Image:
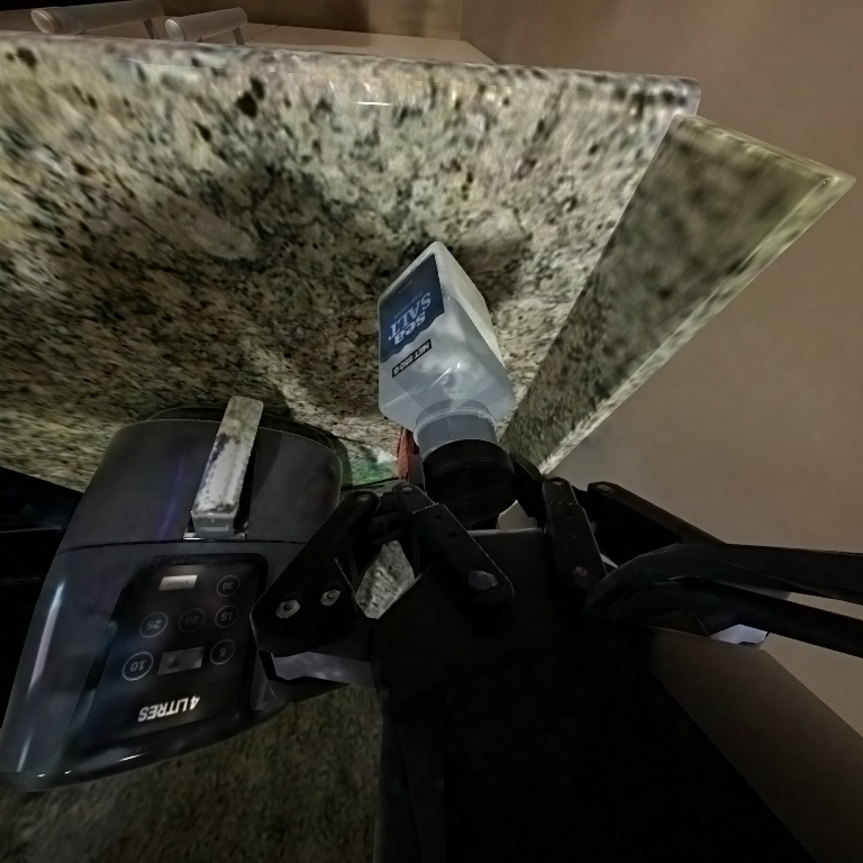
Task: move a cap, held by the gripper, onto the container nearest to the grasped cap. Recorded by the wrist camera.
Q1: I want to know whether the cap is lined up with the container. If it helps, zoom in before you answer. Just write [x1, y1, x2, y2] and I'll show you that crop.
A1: [380, 380, 520, 520]
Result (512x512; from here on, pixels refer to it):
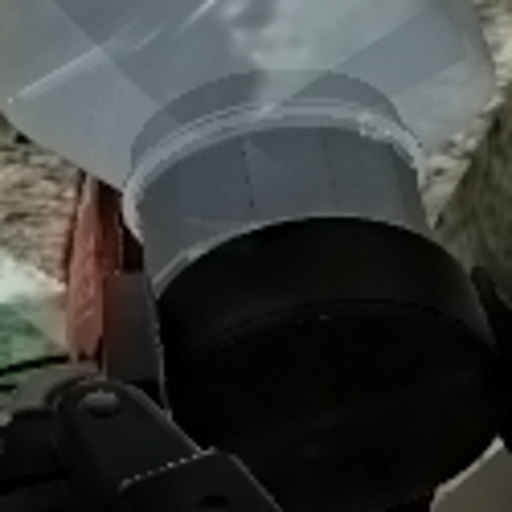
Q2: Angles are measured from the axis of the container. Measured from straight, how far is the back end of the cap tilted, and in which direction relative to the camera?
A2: 16°, toward the camera
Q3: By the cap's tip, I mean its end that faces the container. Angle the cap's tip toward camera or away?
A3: toward
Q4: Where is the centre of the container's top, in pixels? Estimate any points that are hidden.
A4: (290, 286)
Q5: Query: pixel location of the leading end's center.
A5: (311, 333)
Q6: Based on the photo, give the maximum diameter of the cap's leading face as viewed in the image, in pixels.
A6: 334
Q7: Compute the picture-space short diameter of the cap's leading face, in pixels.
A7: 209
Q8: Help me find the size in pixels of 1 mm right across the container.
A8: 5.9
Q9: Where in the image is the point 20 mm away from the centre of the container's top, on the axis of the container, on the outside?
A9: (310, 399)
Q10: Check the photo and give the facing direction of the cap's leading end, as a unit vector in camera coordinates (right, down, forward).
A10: [-0.06, -0.68, 0.73]
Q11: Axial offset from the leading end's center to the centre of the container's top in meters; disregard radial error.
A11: 0.0090 m
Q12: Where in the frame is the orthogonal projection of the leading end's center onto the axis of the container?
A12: (299, 335)
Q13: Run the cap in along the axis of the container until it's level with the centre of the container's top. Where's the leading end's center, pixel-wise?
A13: (302, 284)
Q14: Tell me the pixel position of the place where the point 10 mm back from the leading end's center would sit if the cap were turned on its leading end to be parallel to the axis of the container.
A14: (322, 391)
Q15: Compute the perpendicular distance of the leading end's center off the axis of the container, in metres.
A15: 0.0021
